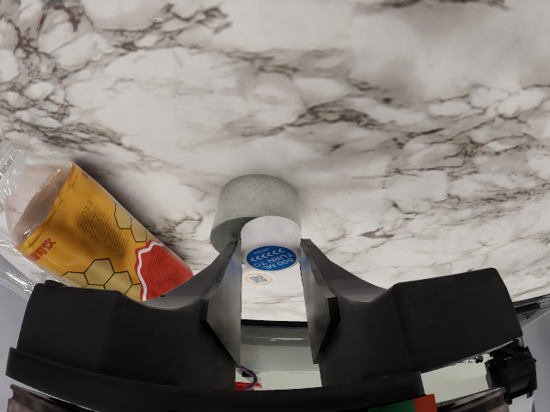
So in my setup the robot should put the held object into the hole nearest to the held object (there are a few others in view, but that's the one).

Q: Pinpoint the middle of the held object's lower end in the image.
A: (270, 234)

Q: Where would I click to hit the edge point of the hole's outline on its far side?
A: (254, 258)

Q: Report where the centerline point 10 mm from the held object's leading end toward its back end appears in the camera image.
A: (271, 250)

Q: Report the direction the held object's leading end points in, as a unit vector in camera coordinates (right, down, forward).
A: [-0.03, -0.76, 0.65]

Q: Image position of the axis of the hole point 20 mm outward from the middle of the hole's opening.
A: (252, 276)

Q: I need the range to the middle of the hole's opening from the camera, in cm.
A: 16.2 cm

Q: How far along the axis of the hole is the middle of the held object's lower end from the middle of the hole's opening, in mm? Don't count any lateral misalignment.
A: 2.2 mm

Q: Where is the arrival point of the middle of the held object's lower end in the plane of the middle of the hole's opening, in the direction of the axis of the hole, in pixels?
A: (271, 230)

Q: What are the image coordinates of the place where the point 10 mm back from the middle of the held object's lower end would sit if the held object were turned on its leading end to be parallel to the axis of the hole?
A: (269, 250)

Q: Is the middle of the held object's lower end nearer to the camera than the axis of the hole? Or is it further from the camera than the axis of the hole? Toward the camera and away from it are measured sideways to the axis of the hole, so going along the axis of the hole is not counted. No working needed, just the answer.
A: Nearer

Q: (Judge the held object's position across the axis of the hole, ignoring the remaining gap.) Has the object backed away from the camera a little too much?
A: No

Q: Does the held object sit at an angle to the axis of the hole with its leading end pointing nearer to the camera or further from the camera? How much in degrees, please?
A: 0.7 degrees further

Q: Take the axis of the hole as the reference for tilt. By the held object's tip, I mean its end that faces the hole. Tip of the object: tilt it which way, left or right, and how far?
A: 3.9° to the right

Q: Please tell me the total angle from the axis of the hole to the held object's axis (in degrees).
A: 4.0
